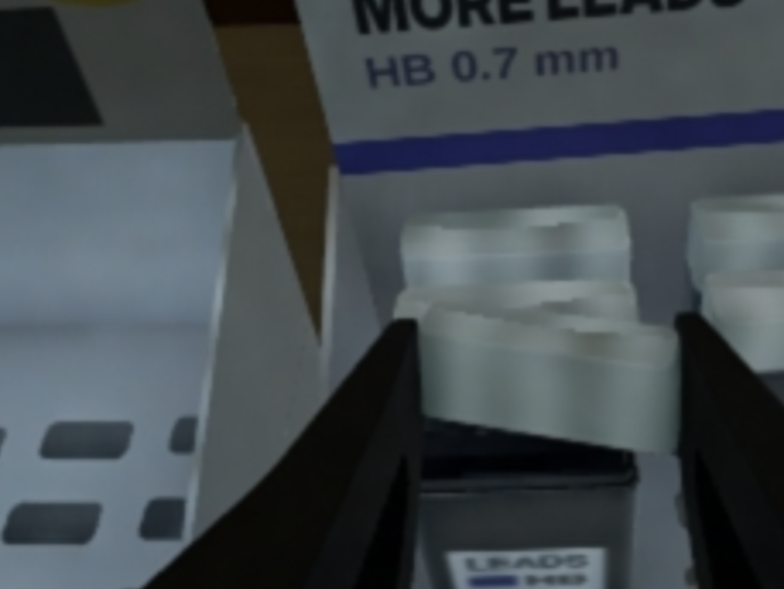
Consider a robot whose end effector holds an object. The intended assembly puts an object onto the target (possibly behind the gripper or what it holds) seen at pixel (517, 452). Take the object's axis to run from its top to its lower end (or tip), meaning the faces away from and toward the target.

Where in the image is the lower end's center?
(548, 414)
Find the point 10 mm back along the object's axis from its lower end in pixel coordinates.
(545, 342)
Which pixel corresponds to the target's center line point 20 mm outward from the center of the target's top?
(509, 368)
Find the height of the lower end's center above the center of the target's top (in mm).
12.2 mm
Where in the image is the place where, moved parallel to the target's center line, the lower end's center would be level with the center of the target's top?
(550, 463)
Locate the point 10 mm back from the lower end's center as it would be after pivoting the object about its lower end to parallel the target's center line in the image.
(545, 369)
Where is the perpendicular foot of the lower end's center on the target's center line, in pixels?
(512, 403)
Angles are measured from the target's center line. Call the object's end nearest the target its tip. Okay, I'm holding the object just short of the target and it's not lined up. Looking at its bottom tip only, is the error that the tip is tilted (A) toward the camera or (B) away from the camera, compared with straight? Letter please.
A
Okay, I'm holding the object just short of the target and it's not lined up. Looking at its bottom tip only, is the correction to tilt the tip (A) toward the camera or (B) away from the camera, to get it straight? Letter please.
B
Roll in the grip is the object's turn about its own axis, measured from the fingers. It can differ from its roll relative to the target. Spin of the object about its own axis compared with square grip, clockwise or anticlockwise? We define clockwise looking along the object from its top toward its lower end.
clockwise
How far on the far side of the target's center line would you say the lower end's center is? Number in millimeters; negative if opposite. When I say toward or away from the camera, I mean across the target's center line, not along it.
-1.8
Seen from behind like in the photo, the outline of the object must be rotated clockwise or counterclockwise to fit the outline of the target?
counterclockwise
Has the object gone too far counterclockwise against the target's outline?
No
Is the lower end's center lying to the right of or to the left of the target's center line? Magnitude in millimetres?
right, 4.3 mm
